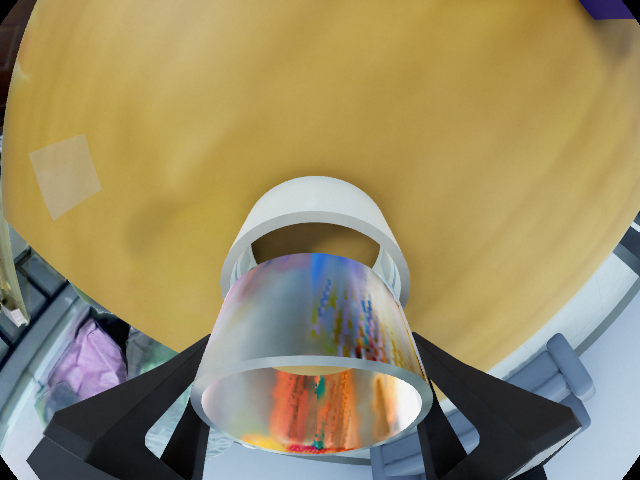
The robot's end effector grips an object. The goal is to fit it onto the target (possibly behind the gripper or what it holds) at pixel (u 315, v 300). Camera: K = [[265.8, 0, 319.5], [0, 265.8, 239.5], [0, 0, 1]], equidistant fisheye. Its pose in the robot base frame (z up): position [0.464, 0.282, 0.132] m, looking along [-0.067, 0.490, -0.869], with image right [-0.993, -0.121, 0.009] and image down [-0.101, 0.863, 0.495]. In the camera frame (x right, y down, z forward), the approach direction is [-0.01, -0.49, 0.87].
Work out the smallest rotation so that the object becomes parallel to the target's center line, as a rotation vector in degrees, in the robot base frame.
[-2, 0, 0]
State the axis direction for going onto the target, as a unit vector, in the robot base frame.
[0.00, 0.00, -1.00]
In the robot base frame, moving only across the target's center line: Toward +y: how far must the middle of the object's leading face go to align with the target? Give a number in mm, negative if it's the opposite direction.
-15.2
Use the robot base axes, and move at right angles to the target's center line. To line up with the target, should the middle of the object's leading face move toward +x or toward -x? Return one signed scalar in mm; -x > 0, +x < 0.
-0.2
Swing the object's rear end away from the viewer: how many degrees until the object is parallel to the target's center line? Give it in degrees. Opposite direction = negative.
2.3
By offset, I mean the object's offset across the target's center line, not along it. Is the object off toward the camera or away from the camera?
away from the camera
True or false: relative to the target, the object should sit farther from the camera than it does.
False
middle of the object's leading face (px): (312, 331)
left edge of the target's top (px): (221, 296)
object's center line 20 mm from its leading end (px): (311, 365)
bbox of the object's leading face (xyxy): [222, 253, 401, 379]
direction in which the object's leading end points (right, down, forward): [-0.02, -0.46, 0.89]
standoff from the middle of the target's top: 4.7 mm
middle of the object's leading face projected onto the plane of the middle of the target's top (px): (312, 323)
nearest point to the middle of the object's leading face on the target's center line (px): (315, 308)
